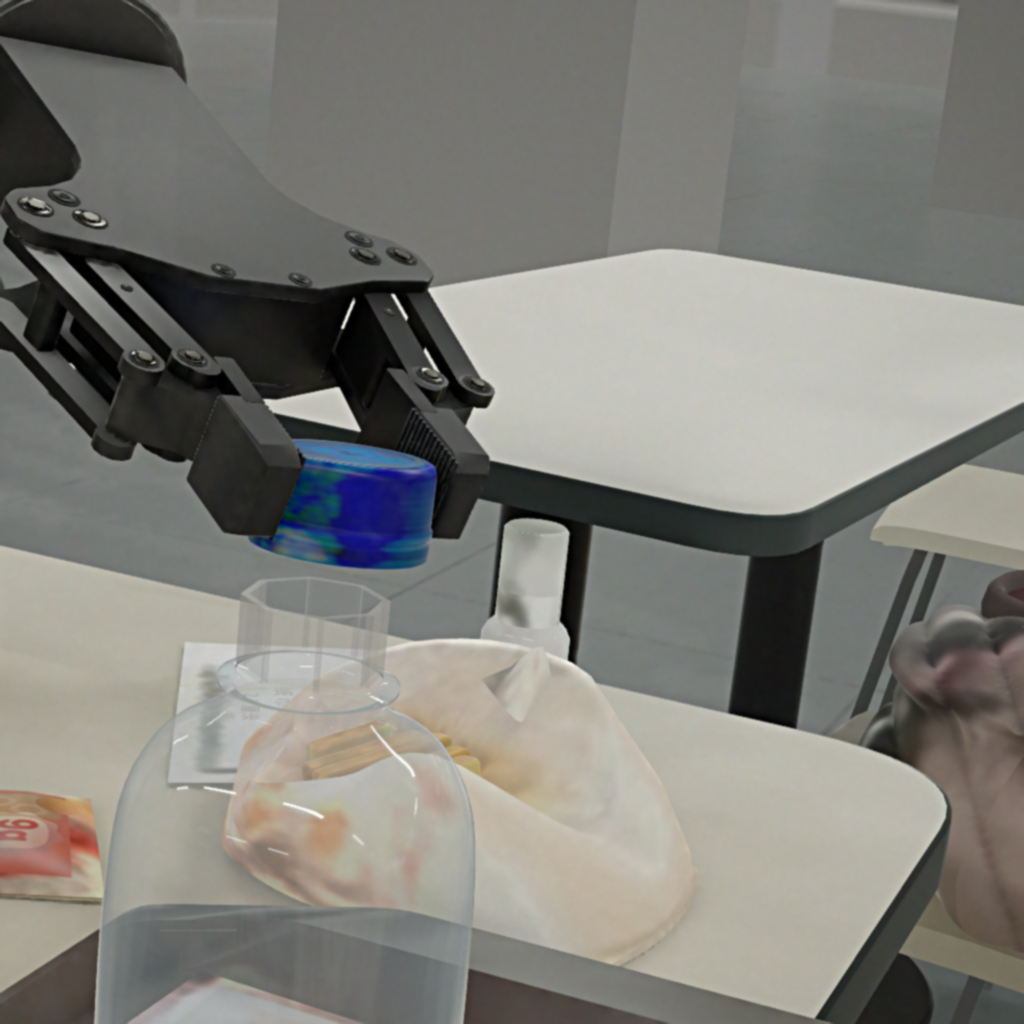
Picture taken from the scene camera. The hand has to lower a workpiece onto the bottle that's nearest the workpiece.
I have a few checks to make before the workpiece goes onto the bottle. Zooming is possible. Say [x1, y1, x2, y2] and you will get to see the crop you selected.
[160, 320, 450, 610]
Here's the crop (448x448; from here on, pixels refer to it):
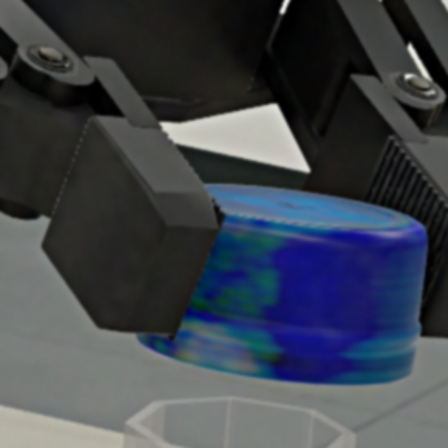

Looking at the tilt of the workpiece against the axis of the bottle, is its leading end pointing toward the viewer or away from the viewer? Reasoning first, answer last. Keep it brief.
Leading end at (274, 356)
10 mm back along its center line: (285, 268)
If it were straight, that would be at (281, 269)
The difference has a component of 1.8 px away from the viewer
At about 2.1 px/mm, that's 1.8 / 2.1 = 0.9 mm
Its tail end leans asin(0.9 / 10) = 5° that way, so its leading end points toward the viewer
=> toward

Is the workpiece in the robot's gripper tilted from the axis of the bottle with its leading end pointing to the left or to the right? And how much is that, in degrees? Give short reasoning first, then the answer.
Leading end at (274, 356)
10 mm back along its center line: (285, 268)
If it were straight, that would be at (281, 269)
The difference has a component of 4.1 px to the right
At about 8.96 px/mm, that's 4.1 / 8.96 = 0.5 mm
Its tail end leans asin(0.5 / 10) = 3° that way, so its leading end points to the left
=> 3° left

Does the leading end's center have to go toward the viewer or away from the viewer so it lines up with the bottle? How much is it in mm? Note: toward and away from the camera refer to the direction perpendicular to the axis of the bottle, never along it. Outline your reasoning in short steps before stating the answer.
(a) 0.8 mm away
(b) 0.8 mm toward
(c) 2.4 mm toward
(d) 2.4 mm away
Leading end at (274, 356), bottle at (241, 428)
Gap along the axis ≈ 9.5 mm
Pushed straight on, it lands at (267, 436)
Its miss has a component of 6.0 px toward the viewer
Scale that way ≈ 2.48 px/mm
Offset = 6.0 / 2.48 = 2.4 mm
=> d
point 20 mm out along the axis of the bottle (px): (255, 257)
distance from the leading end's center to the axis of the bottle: 3.9 mm
